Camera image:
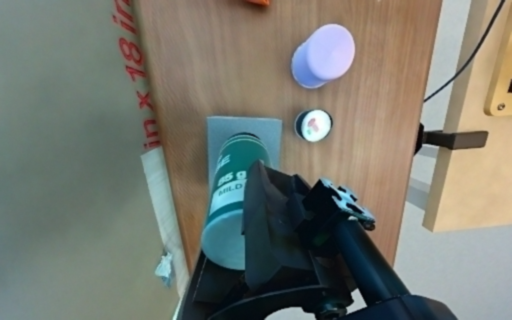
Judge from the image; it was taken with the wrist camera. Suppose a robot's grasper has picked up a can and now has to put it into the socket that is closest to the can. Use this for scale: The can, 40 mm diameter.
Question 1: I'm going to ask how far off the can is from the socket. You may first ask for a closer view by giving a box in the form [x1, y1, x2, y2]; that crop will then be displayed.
[180, 100, 280, 200]
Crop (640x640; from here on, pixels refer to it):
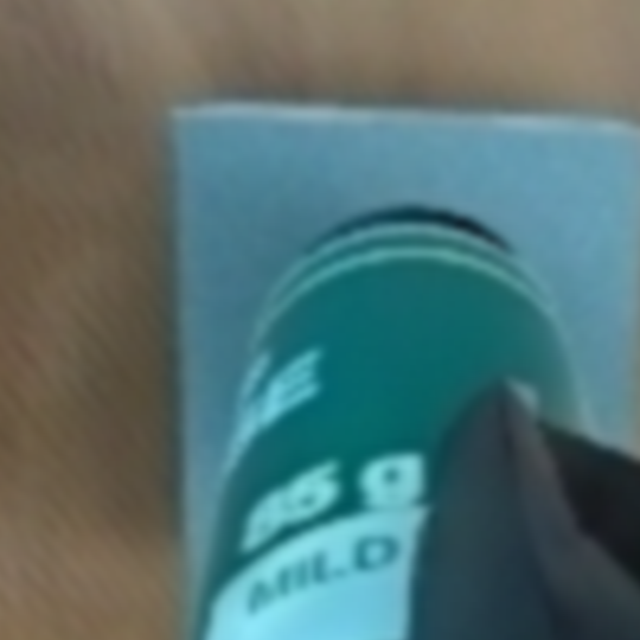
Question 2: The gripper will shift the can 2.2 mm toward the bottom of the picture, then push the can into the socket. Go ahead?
No. Swing the can's tail end 15° toward the top of the picture, pivoting on its leading end. Then make that move, and slide it straight in.
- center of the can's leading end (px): (411, 370)
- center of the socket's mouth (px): (411, 345)
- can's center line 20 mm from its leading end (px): (415, 457)
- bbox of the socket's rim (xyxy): [271, 207, 548, 476]
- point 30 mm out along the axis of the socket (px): (413, 402)
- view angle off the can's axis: 29°
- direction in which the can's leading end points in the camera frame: [-0.08, -0.50, 0.86]
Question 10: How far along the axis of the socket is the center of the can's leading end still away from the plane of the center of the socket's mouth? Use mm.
Unclear from nearly end-on: about 10 to 27 mm. A side view would help.
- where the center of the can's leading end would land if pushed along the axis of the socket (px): (410, 331)
